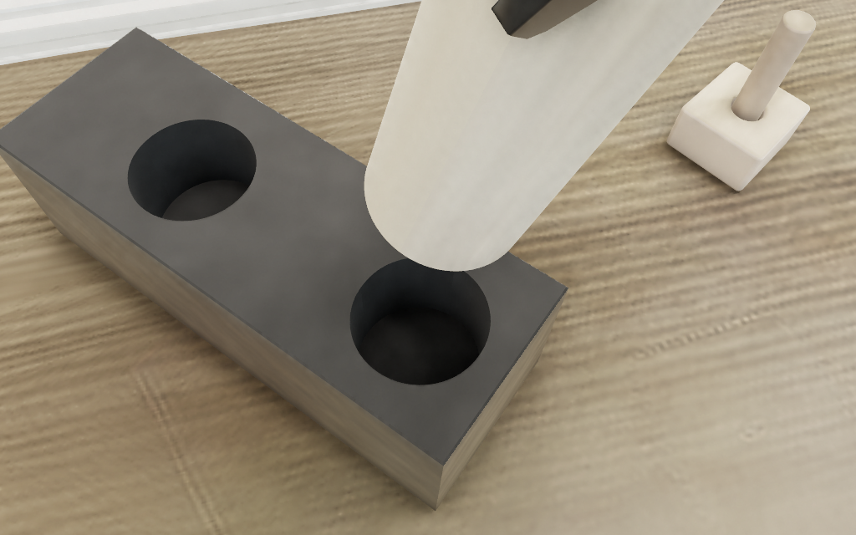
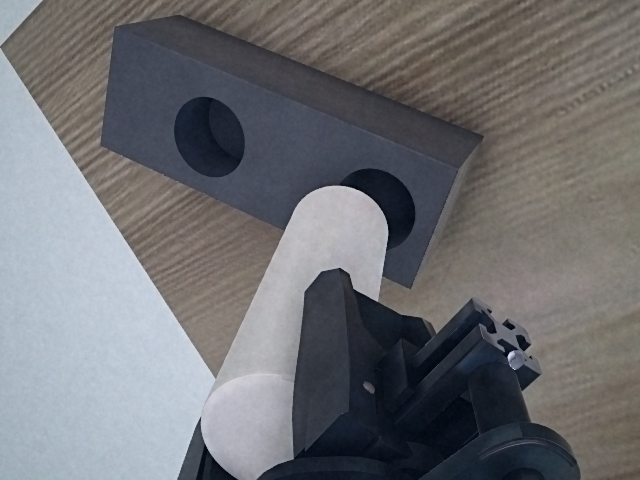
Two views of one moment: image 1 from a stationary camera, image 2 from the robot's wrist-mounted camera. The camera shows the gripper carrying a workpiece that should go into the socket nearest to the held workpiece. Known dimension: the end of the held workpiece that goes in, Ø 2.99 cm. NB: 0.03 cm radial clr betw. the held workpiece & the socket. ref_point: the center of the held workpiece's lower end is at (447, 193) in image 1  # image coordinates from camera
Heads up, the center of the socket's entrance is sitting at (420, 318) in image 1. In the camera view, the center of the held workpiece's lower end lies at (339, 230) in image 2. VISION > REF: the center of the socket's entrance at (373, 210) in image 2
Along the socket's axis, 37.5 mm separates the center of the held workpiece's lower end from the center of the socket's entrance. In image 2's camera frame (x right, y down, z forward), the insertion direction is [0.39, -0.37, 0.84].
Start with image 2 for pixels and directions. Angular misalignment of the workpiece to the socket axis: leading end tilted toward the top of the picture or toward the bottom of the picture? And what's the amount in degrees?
4 deg up
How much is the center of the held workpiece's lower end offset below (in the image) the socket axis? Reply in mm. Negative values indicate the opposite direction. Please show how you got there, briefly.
Leading end at (339, 230), socket at (373, 210)
Gap along the axis ≈ 37.5 mm
Pushed straight in, it lands at (378, 191)
Its miss has a component of 19.5 px toward the top of the picture
Scale that way ≈ 2.71 px/mm
Offset = 19.5 / 2.71 = 7.2 mm
Answer: -7.2
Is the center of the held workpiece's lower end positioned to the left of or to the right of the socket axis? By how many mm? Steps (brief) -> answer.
Leading end at (339, 230), socket at (373, 210)
Gap along the axis ≈ 37.5 mm
Pushed straight in, it lands at (378, 191)
Its miss has a component of 4.8 px right
Scale that way ≈ 2.77 px/mm
Offset = 4.8 / 2.77 = 1.7 mm
Answer: 1.7 mm right
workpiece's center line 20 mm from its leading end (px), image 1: (480, 133)
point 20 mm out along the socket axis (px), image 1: (422, 272)
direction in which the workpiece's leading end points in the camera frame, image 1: [-0.23, 0.36, 0.90]
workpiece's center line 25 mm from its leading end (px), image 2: (326, 271)
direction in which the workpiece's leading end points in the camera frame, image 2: [0.16, -0.45, 0.88]
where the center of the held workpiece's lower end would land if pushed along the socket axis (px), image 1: (438, 292)
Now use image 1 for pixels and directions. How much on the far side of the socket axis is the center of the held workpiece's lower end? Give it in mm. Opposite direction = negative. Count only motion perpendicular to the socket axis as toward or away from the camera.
+6.5
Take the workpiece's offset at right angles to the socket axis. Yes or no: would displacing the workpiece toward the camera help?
Yes
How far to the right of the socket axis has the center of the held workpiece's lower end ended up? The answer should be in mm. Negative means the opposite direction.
+3.6
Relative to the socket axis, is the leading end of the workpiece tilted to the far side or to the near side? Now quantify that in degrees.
7 deg to the far side
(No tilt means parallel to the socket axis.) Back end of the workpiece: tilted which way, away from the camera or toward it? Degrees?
Toward the camera, 7°
